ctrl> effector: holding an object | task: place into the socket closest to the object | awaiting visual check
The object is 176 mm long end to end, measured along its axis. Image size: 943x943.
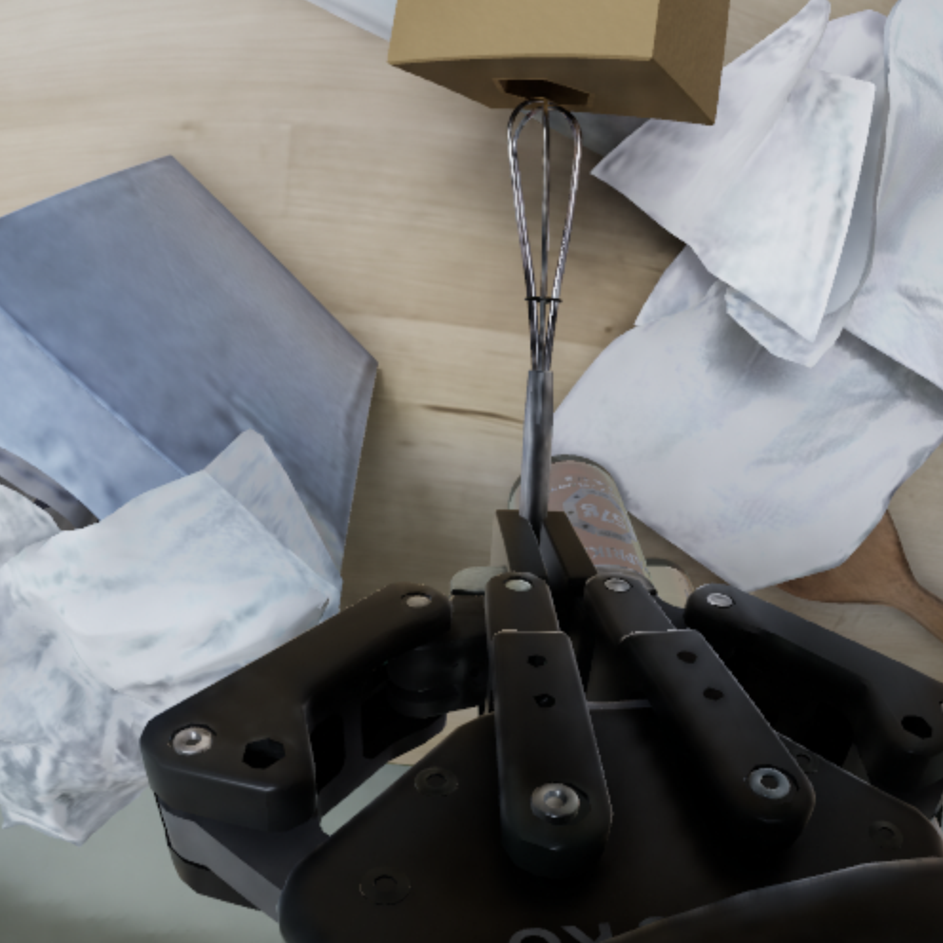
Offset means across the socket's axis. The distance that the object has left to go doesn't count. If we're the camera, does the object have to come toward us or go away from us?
toward us
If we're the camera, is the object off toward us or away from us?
away from us
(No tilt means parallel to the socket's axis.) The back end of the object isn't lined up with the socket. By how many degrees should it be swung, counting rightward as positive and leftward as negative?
-8°
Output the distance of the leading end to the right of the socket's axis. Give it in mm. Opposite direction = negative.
0.3
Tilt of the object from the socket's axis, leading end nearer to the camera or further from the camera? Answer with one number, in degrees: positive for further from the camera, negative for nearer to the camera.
7
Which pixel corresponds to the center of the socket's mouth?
[544, 92]
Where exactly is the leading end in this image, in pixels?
[545, 97]
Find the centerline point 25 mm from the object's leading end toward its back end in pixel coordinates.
[544, 198]
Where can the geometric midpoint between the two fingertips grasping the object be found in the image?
[526, 548]
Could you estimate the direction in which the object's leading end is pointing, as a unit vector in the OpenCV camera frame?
[0.02, -0.96, -0.27]
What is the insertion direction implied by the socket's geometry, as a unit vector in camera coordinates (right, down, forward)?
[0.14, -0.90, -0.40]
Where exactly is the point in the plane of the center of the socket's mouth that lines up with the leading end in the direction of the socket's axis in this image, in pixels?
[545, 95]
